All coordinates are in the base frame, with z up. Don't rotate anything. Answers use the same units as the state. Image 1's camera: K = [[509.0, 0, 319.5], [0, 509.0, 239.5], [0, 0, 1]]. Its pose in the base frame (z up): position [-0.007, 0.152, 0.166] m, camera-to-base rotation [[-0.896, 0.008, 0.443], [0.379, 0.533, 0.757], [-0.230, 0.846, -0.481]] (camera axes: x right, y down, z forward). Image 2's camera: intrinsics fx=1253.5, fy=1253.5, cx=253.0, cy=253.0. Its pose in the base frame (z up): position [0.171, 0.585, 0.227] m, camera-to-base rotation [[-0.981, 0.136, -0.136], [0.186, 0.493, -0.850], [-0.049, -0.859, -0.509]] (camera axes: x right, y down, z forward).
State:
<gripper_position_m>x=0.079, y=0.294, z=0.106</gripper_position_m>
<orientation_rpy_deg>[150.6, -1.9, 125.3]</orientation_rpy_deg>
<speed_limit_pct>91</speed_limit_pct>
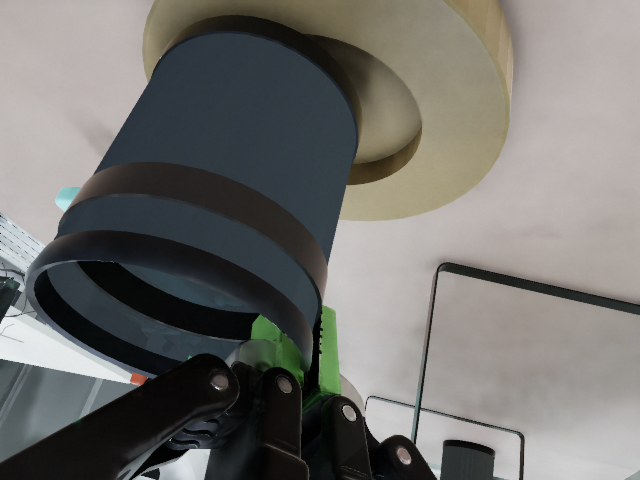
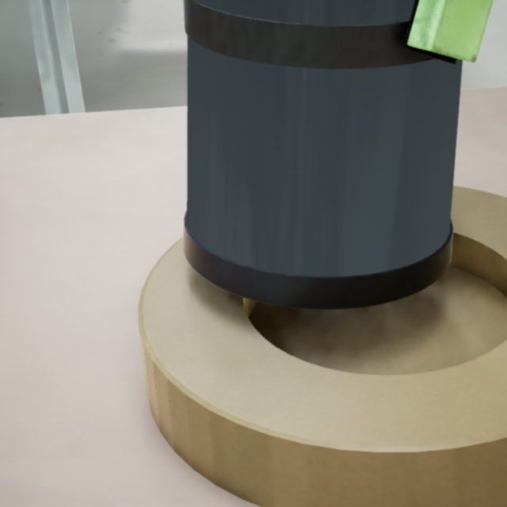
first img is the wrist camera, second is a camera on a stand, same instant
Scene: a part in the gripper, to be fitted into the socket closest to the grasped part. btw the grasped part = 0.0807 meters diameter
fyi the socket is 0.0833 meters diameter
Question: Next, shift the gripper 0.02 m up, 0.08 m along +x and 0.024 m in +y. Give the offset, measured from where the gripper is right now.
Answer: x=0.080, y=0.024, z=0.020
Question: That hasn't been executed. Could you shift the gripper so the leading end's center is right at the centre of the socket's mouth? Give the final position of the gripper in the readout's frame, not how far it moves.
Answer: x=0.063, y=0.310, z=0.098
